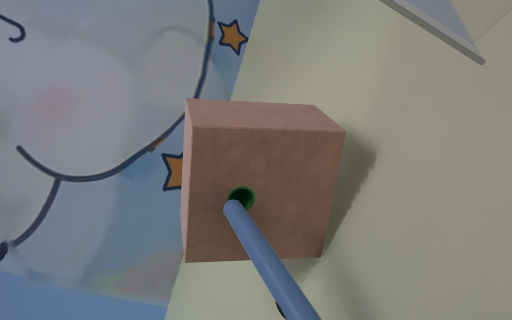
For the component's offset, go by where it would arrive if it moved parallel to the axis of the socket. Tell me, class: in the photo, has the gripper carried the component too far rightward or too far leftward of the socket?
It has carried it too far leftward.
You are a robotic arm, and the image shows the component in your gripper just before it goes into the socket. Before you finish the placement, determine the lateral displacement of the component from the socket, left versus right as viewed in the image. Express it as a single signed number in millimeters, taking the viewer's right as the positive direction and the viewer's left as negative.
-6.5 mm
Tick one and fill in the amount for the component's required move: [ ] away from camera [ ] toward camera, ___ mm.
Away from camera, 4.9 mm
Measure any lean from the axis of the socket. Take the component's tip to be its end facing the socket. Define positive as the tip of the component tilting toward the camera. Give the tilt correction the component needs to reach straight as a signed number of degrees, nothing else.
-17.9
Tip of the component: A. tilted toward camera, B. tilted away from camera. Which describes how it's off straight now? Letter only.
A
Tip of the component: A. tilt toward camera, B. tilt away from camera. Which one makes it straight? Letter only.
B
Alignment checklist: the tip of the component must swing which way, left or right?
right
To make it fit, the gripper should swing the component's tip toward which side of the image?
Right
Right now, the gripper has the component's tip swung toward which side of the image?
Left
